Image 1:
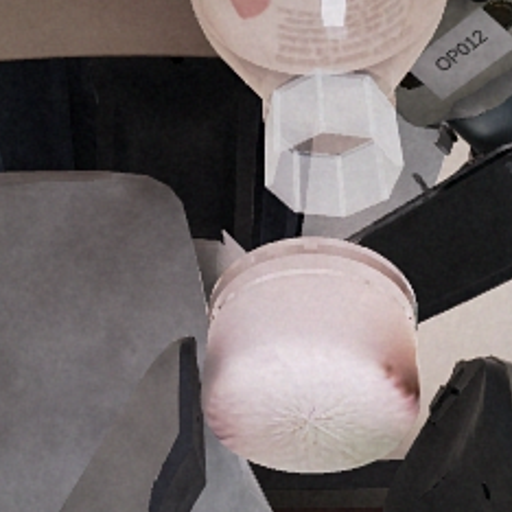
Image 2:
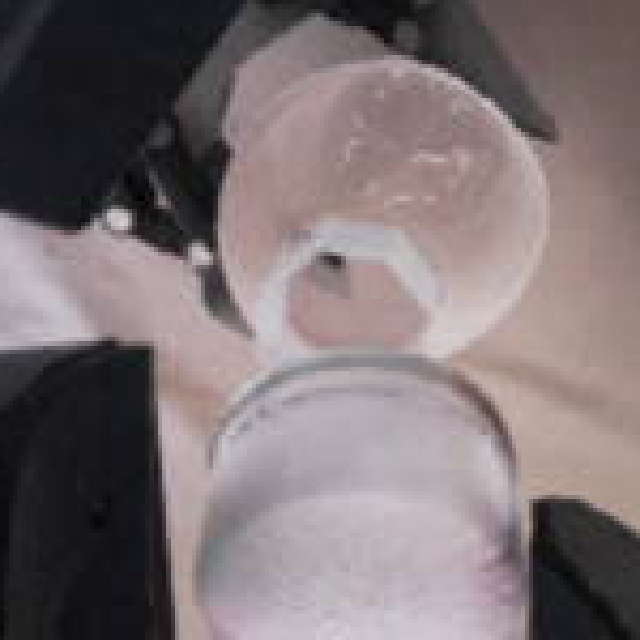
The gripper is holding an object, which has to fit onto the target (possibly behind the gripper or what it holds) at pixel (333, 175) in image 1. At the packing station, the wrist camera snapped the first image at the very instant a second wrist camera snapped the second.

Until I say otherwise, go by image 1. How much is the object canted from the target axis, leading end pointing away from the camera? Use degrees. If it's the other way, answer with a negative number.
17

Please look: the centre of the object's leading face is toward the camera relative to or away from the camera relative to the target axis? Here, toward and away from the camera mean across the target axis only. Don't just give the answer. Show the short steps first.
Image 1: leading end at (313, 319), target at (333, 175)
Image 2: leading end at (362, 469), target at (344, 335)
Let g be the gap along the axis, d the offset away from image 1's camera, and s the offset to the right in image 1
s ≈ -5.2 mm
In image 1 it looks 22.6 mm out along the axis: 0.76 g + 0.65 d + 0.02 s = 22.6
In image 2 it looks 13.3 mm out along the axis: 0.34 g - 0.83 d + 0.43 s = 13.3
Solving: g = 34.0 mm, d = -4.8 mm
Answer: toward

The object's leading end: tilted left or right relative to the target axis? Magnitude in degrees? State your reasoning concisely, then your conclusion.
Leading end at (313, 319)
10 mm back along its center line: (312, 366)
If it were straight, that would be at (315, 376)
The difference has a component of 2.7 px left
At about 6.58 px/mm, that's 2.7 / 6.58 = 0.4 mm
Its rear end leans asin(0.4 / 10) = 2° that way, so its leading end points right
Answer: right, 2 degrees
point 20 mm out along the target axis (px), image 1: (340, 261)
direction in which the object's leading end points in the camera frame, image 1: [0.00, -0.66, 0.76]
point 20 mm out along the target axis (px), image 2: (326, 387)
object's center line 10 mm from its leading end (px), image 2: (361, 536)
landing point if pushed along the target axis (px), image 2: (385, 363)
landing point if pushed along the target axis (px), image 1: (306, 160)

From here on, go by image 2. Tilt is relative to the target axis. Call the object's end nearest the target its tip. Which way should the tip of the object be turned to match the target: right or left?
Right

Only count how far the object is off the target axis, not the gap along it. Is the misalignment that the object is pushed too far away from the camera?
Yes
